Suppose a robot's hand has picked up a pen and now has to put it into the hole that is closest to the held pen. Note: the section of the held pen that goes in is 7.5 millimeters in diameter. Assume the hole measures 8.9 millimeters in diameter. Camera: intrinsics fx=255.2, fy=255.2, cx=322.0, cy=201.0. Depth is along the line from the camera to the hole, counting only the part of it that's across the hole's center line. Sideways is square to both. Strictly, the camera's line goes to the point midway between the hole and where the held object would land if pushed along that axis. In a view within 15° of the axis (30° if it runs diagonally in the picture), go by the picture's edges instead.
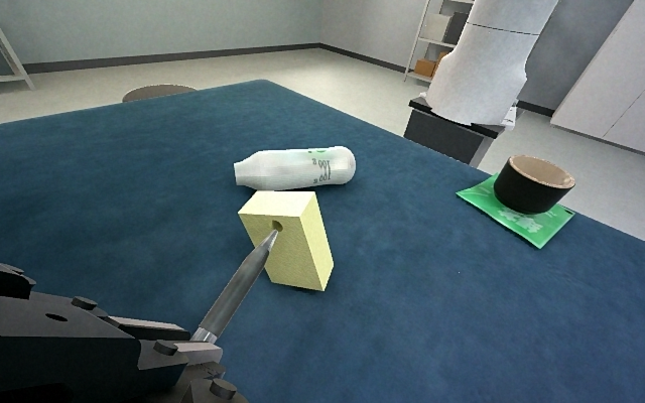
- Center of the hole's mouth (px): (275, 226)
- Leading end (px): (275, 231)
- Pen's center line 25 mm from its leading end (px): (250, 269)
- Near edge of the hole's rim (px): (278, 221)
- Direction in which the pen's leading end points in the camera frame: [0.37, -0.66, 0.66]
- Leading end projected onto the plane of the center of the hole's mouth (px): (280, 224)
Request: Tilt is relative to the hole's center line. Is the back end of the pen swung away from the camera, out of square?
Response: Yes
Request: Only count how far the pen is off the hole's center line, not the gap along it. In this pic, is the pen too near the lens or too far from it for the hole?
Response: Too near
